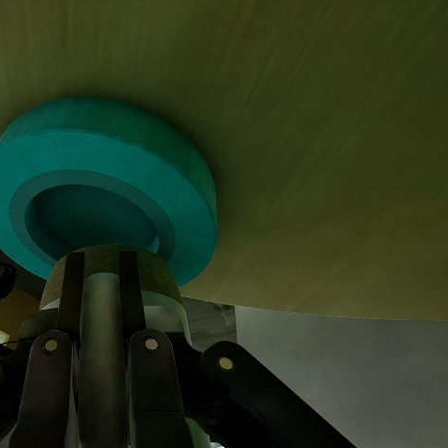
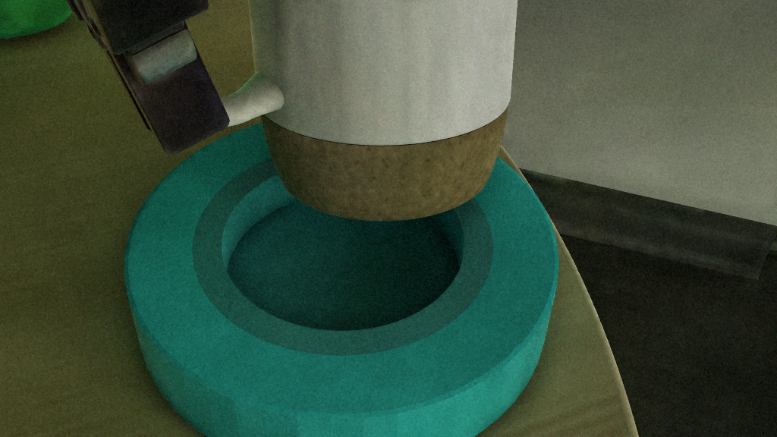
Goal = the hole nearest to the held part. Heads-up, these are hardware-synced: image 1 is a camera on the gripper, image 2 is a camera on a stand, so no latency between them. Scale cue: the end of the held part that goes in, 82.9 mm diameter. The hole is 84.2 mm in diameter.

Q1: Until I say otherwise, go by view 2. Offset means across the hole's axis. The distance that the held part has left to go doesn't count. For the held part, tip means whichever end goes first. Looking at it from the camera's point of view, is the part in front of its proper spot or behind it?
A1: behind
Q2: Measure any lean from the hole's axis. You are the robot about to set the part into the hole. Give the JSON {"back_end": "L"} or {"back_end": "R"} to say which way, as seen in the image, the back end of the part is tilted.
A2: {"back_end": "L"}
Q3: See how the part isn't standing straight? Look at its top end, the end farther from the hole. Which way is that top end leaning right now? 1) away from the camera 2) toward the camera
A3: 1
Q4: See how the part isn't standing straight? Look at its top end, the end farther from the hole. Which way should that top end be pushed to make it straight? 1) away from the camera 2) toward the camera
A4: 2
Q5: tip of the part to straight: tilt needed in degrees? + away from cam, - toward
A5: +13°
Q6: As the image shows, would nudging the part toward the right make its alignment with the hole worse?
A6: Yes
